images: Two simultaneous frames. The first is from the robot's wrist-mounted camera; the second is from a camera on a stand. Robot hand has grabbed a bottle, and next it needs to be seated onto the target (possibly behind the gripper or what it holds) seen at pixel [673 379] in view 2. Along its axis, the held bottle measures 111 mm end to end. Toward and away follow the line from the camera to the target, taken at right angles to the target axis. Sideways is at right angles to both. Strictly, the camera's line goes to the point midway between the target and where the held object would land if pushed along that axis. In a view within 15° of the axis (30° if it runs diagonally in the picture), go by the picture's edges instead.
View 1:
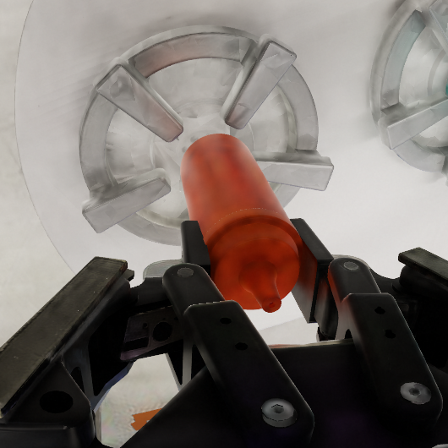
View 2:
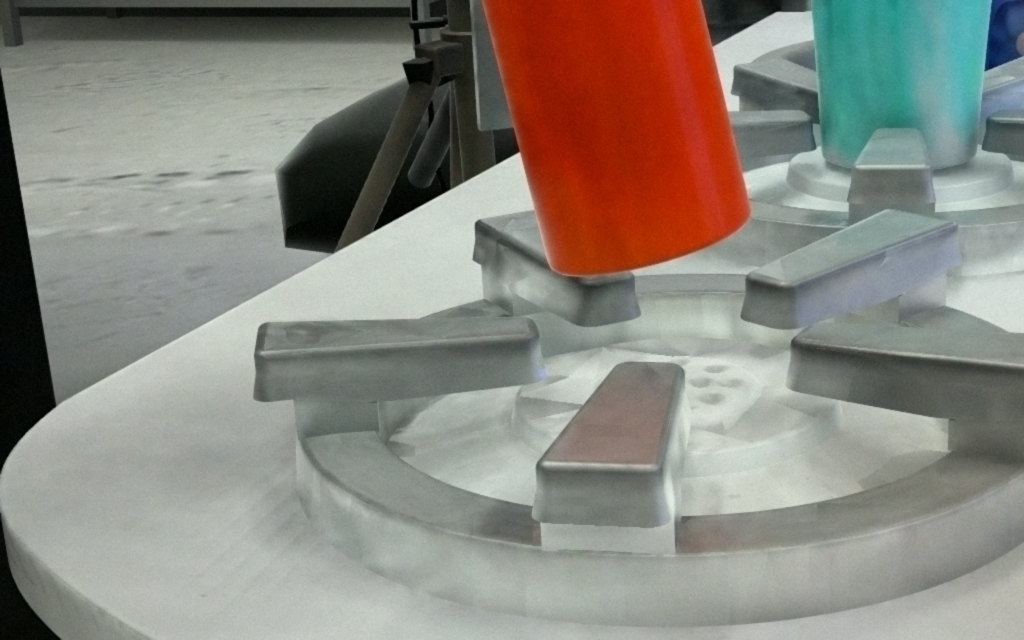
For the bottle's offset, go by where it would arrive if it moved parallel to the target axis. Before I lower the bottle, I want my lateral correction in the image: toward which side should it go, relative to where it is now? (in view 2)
The right.
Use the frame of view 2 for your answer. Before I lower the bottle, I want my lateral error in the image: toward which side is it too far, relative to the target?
The left.
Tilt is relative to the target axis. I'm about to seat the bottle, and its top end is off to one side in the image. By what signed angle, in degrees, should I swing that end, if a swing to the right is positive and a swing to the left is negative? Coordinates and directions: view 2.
12.5°
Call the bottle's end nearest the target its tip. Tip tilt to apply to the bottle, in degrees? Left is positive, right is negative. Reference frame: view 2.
+12.5°
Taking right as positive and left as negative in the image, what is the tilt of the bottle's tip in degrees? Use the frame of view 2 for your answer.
12.5°
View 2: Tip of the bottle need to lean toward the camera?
No
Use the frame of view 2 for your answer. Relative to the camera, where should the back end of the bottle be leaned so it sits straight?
Toward the camera
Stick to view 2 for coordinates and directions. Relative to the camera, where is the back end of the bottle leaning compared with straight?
Away from the camera
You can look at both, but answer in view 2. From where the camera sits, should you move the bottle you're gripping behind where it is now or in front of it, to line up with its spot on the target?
In front
